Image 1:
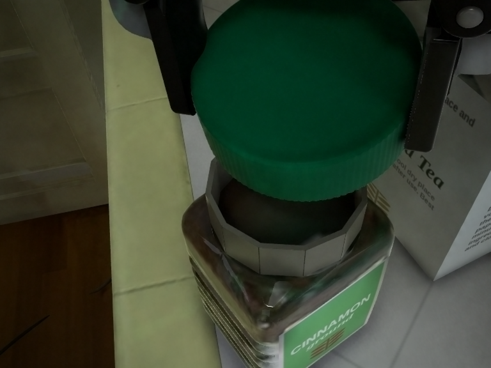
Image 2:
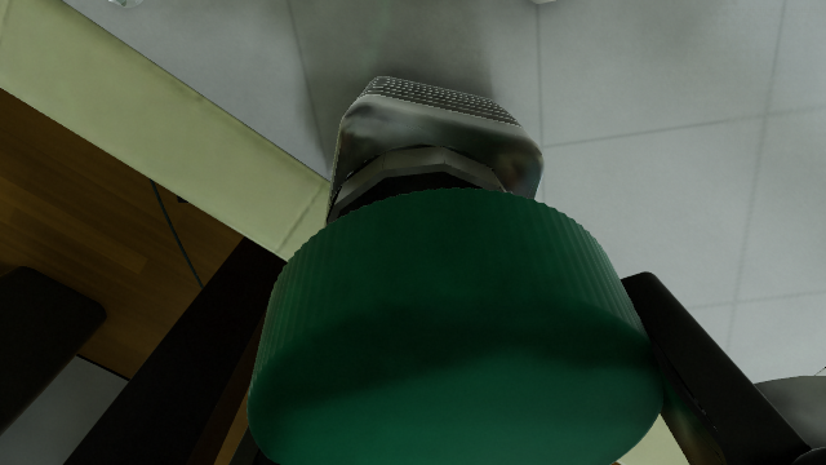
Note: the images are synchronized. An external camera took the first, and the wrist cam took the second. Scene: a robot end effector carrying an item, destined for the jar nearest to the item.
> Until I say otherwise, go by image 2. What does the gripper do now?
Tilt the item's back end 14 degrees to the near side, pivoting on its leading end. Shift the item 3 mm left and 6 mm to the far side. Then slide it straight on.
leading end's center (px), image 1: (306, 105)
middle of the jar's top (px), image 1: (285, 180)
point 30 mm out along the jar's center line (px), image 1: (287, 123)
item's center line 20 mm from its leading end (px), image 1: (301, 65)
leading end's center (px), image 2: (443, 329)
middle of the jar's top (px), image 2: (425, 270)
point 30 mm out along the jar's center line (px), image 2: (429, 339)
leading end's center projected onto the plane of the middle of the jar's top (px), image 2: (434, 250)
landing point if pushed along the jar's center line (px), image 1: (301, 174)
